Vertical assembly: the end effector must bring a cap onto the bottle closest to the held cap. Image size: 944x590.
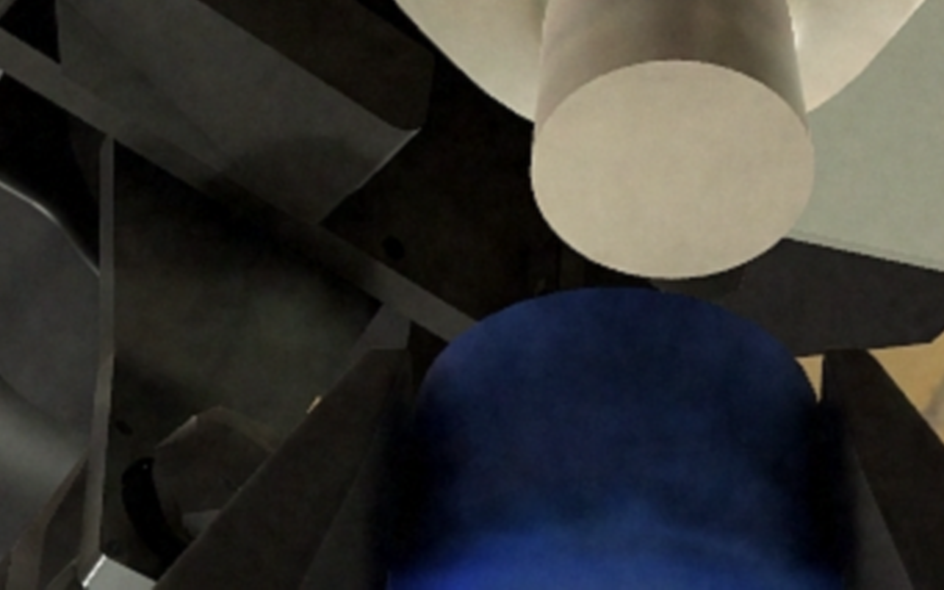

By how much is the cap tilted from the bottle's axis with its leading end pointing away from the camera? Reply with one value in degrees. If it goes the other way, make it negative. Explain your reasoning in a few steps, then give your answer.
If it were straight, the cap would be seen about 52° from end-on
It's seen about 54° from end-on
Its rear end leans 54 - 52 = 2° away from the camera, so its leading end points toward the camera
Final answer: -2
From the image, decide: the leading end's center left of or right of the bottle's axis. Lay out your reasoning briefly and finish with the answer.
Leading end at (617, 429), bottle at (672, 174)
Gap along the axis ≈ 24.6 mm
Pushed straight on, it lands at (619, 174)
Its miss has a component of 52.7 px left
Scale that way ≈ 11.75 px/mm
Offset = 52.7 / 11.75 = 4.5 mm
Final answer: left
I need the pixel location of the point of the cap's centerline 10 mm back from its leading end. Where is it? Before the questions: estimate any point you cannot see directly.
(615, 573)
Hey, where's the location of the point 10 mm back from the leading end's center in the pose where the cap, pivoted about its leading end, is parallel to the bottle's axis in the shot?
(615, 569)
